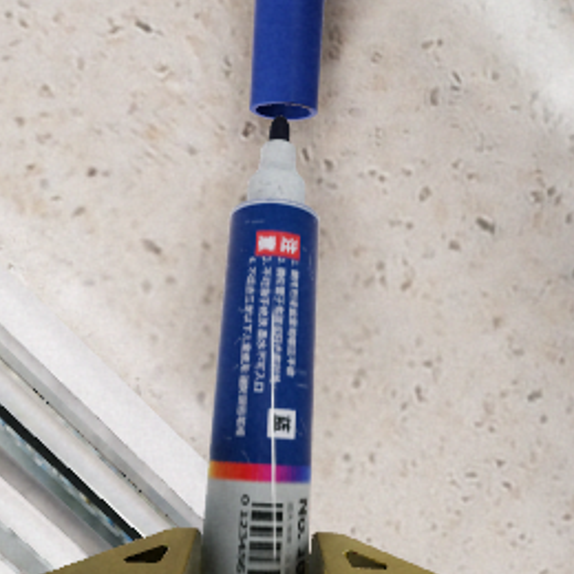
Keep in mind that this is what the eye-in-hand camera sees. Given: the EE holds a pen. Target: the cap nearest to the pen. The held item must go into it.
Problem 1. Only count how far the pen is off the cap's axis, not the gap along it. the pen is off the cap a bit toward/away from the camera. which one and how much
toward, 6 mm

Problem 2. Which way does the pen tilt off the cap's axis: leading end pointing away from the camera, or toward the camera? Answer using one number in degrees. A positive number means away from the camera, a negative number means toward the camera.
23

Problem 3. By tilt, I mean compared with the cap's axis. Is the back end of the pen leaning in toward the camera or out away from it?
toward
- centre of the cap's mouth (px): (283, 112)
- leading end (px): (280, 117)
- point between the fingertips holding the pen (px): (254, 553)
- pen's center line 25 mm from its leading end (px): (274, 225)
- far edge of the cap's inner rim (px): (282, 119)
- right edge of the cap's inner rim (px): (310, 113)
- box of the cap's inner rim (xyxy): [255, 104, 310, 119]
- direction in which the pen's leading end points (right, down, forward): [0.05, -0.98, 0.20]
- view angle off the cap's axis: 76°
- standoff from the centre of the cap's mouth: 3 mm
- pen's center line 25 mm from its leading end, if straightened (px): (274, 236)
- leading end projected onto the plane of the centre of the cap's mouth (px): (281, 103)
